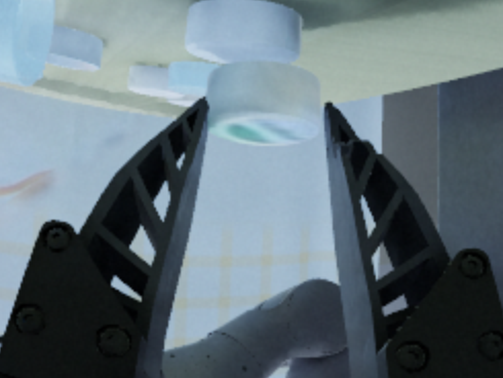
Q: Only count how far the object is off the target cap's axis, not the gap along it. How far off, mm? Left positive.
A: -7 mm
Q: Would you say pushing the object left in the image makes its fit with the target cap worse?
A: No
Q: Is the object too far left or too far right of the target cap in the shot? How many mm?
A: Right, 7 mm
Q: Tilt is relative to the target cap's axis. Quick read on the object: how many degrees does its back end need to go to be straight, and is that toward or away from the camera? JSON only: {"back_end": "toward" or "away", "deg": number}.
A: {"back_end": "away", "deg": 14}
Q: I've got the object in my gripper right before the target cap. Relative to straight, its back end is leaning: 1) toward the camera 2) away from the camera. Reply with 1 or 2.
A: 1
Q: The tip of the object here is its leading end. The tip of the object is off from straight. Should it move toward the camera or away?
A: toward
